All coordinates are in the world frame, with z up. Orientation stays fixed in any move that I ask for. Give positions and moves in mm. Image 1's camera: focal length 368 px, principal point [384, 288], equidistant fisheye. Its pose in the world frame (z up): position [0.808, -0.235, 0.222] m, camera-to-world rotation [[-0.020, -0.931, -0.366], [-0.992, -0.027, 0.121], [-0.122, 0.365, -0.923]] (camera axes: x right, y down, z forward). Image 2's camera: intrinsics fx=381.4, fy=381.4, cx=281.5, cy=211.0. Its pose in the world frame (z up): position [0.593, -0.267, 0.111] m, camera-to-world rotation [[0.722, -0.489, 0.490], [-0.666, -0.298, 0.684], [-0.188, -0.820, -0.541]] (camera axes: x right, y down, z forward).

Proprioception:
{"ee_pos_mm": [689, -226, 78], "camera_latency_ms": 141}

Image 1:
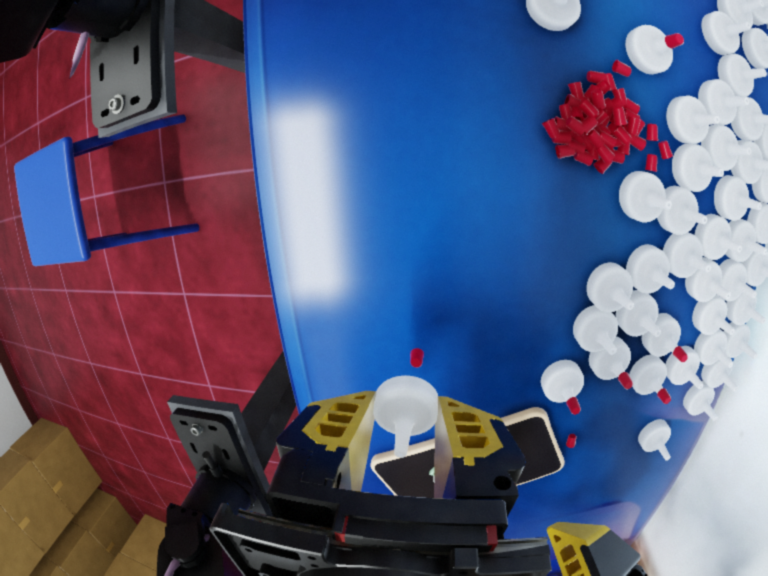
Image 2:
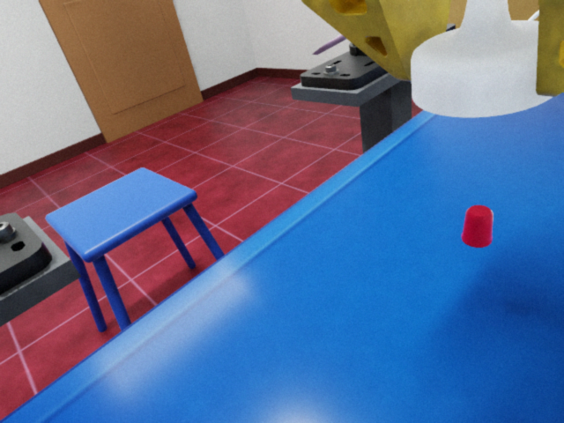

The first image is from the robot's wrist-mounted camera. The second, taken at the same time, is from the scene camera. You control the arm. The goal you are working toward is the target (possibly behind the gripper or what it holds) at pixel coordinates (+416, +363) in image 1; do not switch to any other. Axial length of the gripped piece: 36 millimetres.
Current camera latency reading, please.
141 ms
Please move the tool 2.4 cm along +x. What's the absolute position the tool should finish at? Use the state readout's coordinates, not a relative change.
[713, -226, 78]
